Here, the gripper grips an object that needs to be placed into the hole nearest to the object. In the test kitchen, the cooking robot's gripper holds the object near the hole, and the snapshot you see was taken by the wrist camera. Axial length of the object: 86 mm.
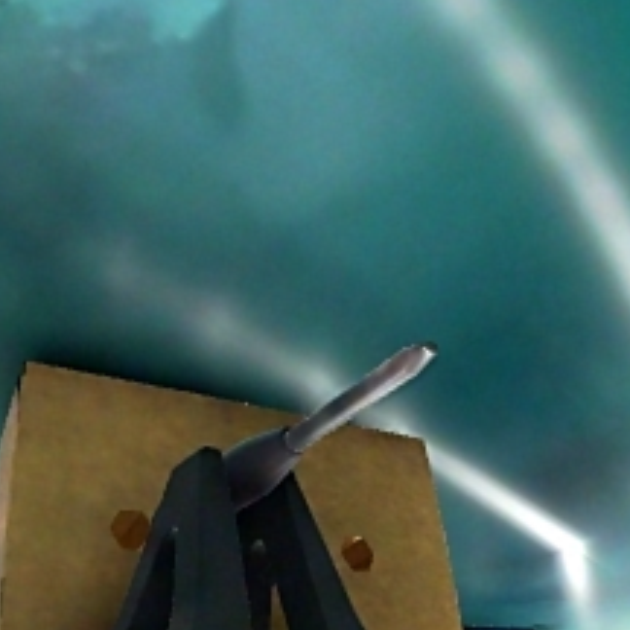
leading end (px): [168, 523]
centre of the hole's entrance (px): [132, 529]
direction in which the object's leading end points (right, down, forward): [-0.41, 0.38, 0.83]
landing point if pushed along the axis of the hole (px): [156, 536]
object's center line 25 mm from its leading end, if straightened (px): [212, 475]

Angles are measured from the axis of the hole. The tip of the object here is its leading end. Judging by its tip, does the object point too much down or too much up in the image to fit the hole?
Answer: up

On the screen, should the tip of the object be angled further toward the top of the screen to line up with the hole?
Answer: No
